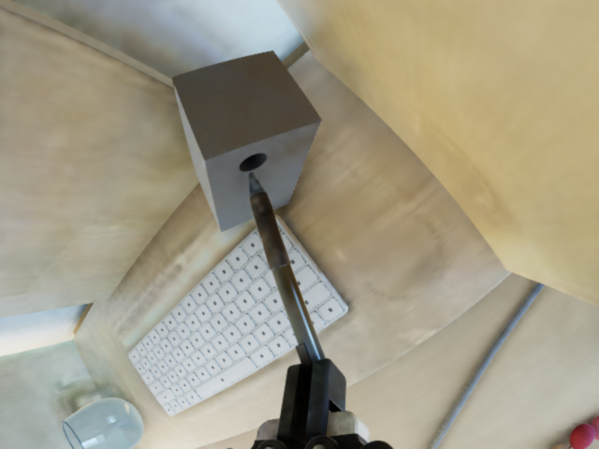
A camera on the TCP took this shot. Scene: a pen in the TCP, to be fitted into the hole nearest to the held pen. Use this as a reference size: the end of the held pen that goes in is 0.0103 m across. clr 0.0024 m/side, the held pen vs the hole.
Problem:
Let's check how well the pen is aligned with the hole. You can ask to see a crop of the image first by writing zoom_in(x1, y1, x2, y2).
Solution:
zoom_in(180, 140, 310, 270)
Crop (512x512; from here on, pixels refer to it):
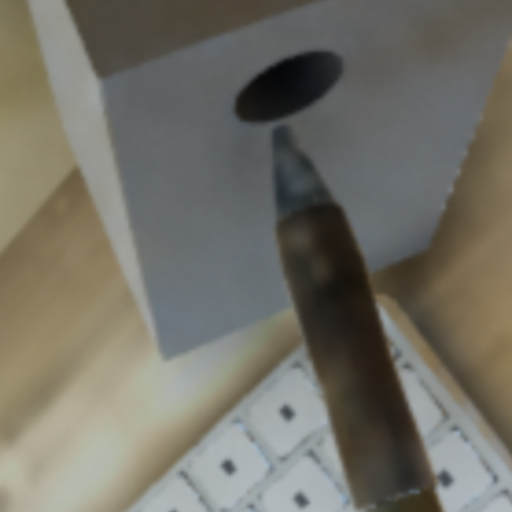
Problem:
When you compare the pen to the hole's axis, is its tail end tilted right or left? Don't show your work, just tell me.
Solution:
left
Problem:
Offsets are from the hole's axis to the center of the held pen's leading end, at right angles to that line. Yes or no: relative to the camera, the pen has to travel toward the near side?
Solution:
Yes
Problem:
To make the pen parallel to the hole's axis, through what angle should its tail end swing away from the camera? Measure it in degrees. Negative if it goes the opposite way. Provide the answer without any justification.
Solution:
-1
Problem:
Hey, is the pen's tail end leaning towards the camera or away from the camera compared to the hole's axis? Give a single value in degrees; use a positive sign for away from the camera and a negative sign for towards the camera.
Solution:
1
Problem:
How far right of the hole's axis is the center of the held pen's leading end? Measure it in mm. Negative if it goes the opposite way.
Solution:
-3.3
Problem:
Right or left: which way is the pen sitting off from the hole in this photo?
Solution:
left
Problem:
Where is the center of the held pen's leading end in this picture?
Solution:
[280, 128]
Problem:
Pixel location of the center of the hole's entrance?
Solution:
[289, 87]
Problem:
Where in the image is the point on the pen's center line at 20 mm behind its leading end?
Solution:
[325, 269]
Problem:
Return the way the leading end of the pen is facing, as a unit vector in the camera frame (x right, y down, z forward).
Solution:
[-0.33, -0.93, 0.19]
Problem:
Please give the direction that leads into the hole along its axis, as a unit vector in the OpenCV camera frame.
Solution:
[-0.46, -0.87, 0.20]
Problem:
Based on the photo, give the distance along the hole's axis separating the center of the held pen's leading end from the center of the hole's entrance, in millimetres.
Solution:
2.1
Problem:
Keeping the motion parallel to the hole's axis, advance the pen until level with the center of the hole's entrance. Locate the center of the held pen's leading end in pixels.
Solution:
[273, 115]
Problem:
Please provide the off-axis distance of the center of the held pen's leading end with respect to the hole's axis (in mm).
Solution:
6.0
